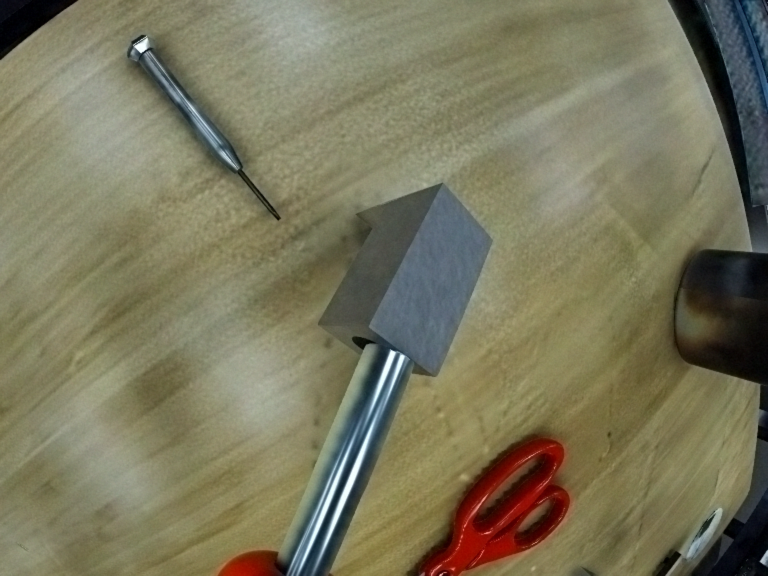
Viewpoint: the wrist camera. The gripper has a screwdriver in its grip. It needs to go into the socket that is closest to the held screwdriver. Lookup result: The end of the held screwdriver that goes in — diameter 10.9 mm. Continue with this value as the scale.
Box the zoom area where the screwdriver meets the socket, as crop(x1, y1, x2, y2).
crop(280, 290, 490, 500)
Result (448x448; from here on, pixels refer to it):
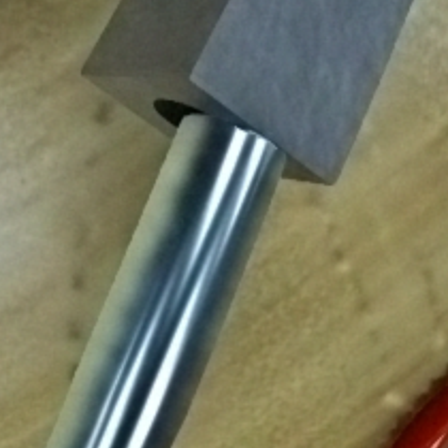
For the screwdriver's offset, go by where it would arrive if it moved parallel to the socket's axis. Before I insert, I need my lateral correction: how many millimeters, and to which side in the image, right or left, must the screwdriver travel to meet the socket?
3.3 mm, left
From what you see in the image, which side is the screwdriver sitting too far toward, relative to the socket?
The right
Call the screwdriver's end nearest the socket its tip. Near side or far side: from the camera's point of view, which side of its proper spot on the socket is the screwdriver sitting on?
Near side
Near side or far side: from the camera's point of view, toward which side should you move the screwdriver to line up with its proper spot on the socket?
Far side
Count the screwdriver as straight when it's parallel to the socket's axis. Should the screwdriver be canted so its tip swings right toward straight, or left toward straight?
Right
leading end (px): [235, 136]
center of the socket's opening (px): [202, 127]
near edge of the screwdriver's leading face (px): [243, 124]
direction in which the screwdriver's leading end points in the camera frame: [0.37, -0.85, 0.38]
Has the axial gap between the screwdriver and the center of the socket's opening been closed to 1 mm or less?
yes
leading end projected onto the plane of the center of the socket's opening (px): [239, 128]
